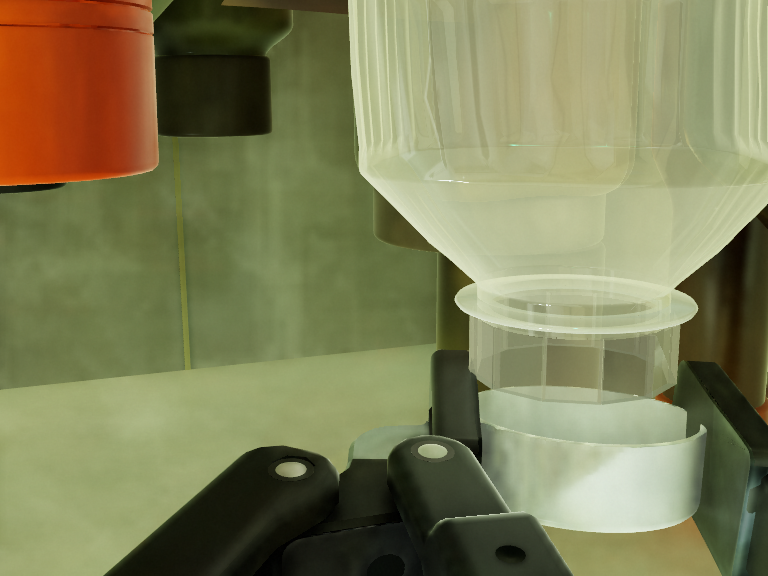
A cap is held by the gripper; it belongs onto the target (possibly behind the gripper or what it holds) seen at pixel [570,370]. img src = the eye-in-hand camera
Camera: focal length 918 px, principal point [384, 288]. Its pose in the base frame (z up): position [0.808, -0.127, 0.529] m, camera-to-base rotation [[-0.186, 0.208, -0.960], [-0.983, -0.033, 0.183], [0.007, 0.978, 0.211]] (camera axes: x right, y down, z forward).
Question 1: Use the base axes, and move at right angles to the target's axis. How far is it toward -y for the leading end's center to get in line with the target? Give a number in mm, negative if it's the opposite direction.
-2.2
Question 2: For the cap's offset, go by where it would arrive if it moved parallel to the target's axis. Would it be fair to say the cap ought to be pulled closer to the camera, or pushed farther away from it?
pushed
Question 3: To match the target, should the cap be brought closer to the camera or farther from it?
Farther
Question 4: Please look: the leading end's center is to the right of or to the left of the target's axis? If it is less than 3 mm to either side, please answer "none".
none
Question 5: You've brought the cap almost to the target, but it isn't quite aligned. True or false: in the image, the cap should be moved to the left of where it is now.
True
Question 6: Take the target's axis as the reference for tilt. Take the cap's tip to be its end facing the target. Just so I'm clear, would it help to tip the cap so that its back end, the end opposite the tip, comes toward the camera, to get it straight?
No
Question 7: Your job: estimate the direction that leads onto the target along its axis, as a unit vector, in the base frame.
[0.00, 0.00, -1.00]
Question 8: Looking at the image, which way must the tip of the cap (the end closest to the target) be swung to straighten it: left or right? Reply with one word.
left
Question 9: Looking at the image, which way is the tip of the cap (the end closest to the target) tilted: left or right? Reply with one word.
right
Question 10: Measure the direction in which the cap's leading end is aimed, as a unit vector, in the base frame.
[-0.10, -0.03, -0.99]
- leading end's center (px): [581, 411]
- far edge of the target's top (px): [571, 343]
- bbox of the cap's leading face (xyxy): [462, 385, 707, 446]
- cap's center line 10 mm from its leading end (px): [577, 469]
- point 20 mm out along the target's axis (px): [565, 480]
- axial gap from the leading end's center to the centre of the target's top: 6.6 mm
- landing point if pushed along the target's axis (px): [583, 374]
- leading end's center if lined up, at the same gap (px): [568, 407]
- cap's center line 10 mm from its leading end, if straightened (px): [579, 467]
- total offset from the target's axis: 2.7 mm
